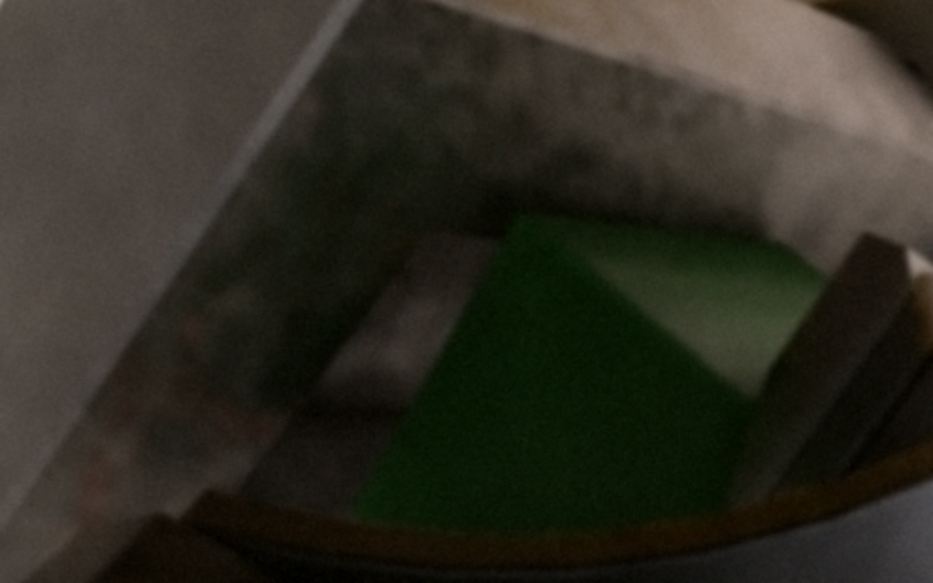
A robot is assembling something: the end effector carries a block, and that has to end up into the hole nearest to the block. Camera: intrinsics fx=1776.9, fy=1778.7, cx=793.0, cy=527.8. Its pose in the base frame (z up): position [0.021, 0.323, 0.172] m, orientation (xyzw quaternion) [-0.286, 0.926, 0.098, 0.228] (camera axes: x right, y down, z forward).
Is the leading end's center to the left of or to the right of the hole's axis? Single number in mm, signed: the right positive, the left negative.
6.3

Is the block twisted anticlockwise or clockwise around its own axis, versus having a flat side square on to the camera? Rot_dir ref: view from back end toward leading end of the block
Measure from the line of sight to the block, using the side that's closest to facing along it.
anticlockwise

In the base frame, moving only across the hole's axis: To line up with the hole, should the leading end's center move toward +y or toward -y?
+y

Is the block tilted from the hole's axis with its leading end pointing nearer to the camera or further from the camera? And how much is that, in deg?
1° further

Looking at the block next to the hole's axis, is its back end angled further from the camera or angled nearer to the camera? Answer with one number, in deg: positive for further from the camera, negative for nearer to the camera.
-1

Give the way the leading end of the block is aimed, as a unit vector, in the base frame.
[1.00, -0.06, 0.06]

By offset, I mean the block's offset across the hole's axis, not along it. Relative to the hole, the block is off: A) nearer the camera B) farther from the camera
A

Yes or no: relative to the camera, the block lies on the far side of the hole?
No

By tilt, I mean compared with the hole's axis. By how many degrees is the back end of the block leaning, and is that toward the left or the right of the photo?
9°, toward the right.

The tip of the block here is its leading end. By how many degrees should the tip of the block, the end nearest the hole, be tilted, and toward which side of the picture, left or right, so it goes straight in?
9° to the right

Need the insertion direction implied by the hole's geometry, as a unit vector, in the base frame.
[0.98, -0.21, 0.00]

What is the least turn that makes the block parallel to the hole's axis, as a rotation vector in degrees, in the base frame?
[1, 3, -9]
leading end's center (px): x=584, y=364
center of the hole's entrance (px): x=503, y=392
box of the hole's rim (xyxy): [206, 230, 751, 530]
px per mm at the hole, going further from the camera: 5.6
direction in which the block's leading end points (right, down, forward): [-0.73, -0.62, 0.30]
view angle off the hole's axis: 64°
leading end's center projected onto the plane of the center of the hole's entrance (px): x=555, y=329
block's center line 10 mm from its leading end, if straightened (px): x=660, y=457
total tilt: 9°
